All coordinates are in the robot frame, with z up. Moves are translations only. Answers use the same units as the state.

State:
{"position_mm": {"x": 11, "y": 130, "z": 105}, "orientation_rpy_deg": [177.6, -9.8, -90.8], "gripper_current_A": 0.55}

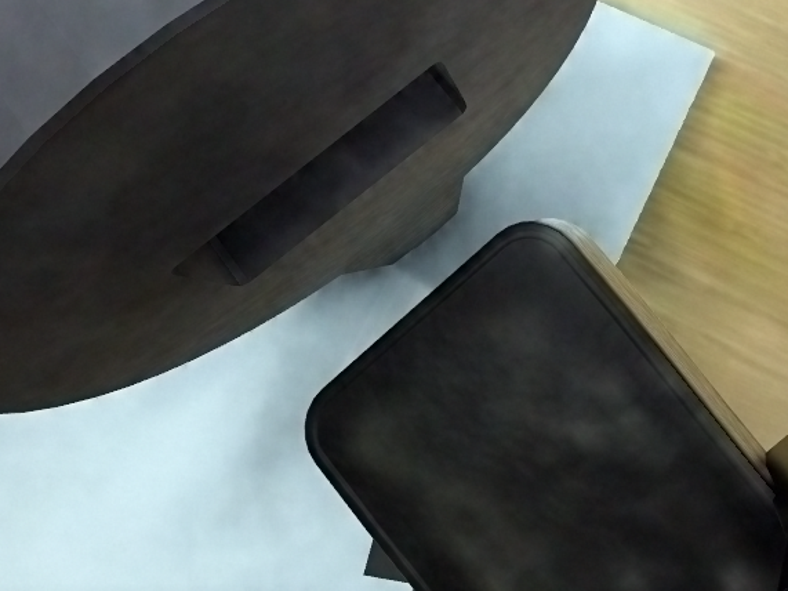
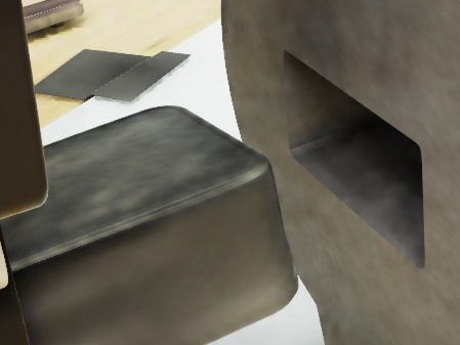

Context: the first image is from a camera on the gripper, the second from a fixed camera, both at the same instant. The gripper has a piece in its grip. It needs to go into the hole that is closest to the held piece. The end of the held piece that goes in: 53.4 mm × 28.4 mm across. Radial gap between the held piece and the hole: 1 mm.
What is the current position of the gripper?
{"x": 11, "y": 130, "z": 105}
